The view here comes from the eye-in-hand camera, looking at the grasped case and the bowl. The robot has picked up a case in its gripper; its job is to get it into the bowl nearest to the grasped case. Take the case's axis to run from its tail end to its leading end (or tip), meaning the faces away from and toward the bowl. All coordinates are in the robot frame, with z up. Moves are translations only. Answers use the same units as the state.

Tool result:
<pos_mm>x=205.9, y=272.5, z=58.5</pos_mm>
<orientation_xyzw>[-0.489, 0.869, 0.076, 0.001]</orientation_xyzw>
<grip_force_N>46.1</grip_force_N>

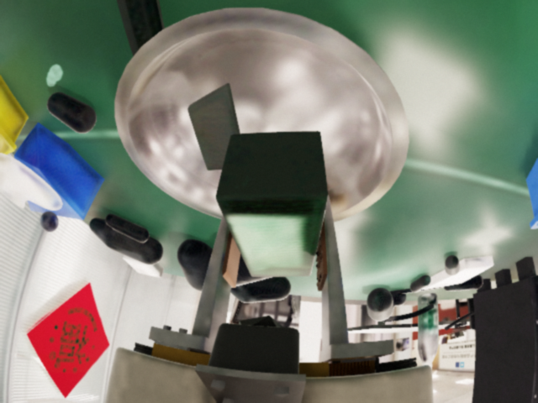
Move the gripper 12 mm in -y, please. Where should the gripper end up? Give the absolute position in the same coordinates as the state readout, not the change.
x=205.9, y=260.5, z=58.5
